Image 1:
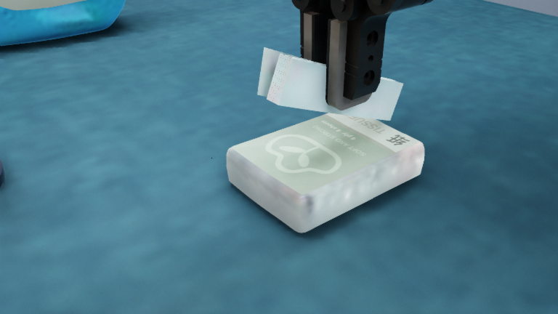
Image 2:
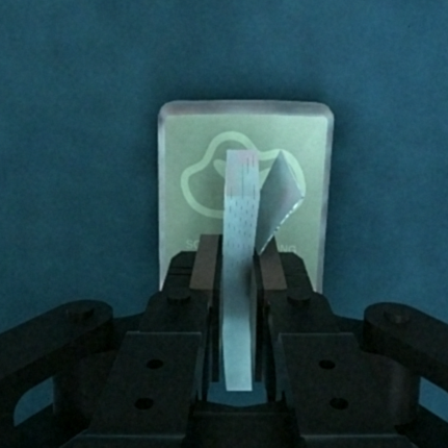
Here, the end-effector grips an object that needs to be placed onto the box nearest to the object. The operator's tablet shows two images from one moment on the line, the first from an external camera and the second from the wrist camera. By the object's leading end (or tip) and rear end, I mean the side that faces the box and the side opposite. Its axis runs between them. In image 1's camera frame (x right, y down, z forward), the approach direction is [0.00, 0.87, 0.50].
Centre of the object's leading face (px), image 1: [332, 110]
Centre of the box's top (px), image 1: [327, 142]
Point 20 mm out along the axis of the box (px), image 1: [329, 102]
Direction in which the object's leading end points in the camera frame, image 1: [-0.28, 0.93, 0.25]
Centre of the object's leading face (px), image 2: [244, 255]
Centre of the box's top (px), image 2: [243, 229]
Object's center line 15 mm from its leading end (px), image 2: [245, 295]
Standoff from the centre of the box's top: 16 mm
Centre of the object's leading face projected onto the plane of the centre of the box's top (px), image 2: [244, 236]
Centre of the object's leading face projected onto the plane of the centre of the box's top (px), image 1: [330, 141]
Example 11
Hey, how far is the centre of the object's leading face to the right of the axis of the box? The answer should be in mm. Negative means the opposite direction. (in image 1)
1
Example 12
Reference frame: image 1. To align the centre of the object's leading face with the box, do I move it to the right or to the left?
Left
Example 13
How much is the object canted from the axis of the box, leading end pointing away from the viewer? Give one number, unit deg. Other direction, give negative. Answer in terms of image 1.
-16
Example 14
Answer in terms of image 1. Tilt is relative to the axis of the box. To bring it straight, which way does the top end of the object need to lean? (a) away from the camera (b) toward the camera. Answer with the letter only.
b
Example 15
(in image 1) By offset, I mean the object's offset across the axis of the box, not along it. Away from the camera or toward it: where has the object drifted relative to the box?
Away from it
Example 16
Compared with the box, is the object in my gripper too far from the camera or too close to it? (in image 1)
It's too far from the camera.
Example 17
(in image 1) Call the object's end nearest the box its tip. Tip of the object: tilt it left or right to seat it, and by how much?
Right by 15°
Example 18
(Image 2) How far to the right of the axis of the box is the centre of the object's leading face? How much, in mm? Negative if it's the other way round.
0
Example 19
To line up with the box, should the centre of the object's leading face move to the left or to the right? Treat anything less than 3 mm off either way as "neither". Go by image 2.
neither
